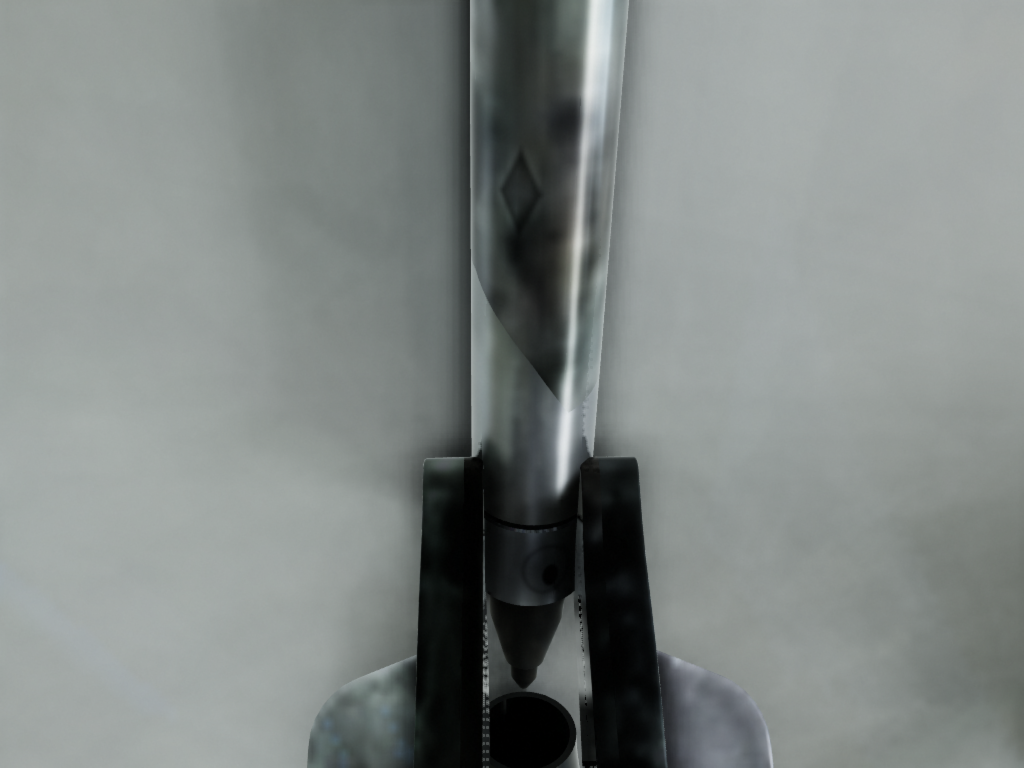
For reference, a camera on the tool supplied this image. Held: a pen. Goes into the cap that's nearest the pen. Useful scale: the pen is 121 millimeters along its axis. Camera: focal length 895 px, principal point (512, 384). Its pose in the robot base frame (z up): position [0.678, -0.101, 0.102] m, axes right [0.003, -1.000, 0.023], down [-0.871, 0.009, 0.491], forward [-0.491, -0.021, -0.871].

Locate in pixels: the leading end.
(523, 685)

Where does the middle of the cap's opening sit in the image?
(524, 731)

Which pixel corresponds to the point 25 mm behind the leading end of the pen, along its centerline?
(528, 558)

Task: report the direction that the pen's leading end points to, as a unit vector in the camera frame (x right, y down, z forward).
[-0.02, 0.86, 0.50]

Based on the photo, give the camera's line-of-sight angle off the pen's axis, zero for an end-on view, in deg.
41

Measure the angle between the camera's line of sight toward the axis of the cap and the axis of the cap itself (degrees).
40

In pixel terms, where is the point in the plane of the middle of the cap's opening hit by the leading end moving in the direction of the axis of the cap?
(523, 718)

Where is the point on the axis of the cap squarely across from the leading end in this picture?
(525, 699)

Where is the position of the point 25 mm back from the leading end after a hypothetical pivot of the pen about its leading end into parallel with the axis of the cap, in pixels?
(525, 555)

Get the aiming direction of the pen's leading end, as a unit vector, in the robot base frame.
[-1.00, 0.02, -0.01]

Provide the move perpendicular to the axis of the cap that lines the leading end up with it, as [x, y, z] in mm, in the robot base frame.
[0.0, -0.2, 2.5]

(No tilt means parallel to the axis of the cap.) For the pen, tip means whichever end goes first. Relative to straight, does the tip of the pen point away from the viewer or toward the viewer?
away

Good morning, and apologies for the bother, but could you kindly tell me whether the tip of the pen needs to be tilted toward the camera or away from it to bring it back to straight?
Toward

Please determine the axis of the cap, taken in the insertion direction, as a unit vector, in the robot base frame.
[-1.00, 0.00, 0.02]

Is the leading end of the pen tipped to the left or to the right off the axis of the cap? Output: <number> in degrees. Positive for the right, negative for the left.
-1

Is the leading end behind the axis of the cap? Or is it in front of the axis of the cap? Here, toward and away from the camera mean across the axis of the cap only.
Behind
